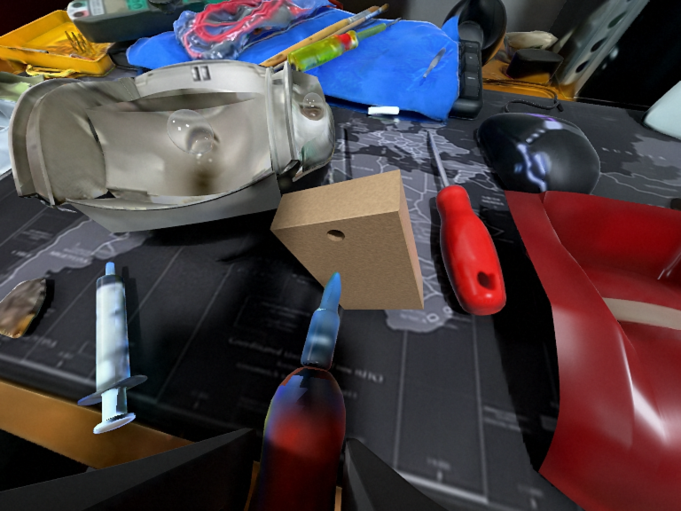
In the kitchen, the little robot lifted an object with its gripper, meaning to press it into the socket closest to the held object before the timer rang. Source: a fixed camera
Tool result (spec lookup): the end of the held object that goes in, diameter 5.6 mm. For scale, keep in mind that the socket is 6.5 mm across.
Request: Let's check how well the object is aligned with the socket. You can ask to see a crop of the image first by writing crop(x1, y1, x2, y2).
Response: crop(250, 190, 430, 370)
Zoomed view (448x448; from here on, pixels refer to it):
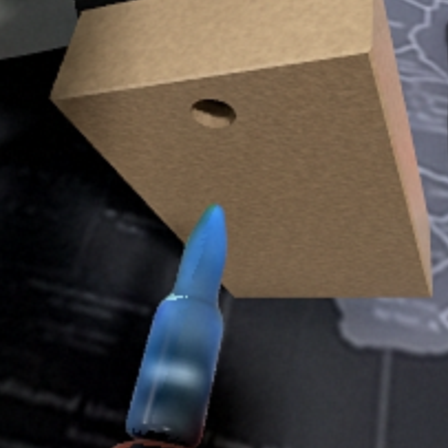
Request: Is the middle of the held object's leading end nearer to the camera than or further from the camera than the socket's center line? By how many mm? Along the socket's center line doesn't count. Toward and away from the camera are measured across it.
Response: 3.7 mm further
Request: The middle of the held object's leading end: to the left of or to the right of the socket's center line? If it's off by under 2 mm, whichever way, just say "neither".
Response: Right
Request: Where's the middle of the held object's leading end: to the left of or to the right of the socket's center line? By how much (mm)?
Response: 2.5 mm right
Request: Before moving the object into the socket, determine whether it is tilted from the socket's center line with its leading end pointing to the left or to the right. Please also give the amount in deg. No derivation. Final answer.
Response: 0 deg
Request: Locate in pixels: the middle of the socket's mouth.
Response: (212, 113)
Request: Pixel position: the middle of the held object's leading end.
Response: (215, 205)
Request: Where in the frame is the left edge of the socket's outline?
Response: (189, 109)
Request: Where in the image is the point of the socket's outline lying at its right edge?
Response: (236, 117)
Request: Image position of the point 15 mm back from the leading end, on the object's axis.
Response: (196, 315)
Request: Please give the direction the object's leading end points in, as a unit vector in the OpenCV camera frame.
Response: [0.15, -0.84, 0.53]
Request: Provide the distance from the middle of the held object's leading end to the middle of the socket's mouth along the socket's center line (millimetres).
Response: 12.1
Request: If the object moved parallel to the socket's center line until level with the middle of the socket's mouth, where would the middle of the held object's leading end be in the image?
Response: (227, 131)
